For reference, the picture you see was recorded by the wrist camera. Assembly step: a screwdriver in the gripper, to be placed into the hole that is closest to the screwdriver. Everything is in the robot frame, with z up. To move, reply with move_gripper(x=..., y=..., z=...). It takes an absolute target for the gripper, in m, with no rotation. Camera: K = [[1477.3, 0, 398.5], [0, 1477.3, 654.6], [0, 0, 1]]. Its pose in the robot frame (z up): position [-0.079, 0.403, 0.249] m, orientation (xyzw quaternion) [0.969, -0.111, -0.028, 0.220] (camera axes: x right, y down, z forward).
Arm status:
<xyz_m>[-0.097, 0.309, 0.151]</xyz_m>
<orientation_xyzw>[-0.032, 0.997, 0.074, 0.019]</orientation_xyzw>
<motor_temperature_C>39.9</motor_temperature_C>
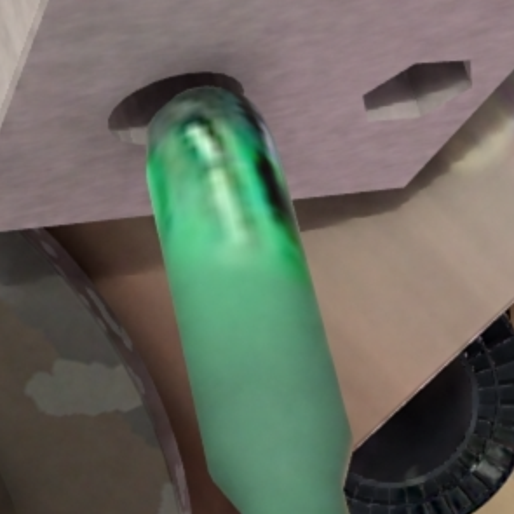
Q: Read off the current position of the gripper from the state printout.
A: [-0.097, 0.309, 0.151]
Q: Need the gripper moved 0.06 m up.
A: move_gripper(x=-0.097, y=0.309, z=0.211)
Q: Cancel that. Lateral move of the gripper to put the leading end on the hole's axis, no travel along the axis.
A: move_gripper(x=-0.100, y=0.308, z=0.149)
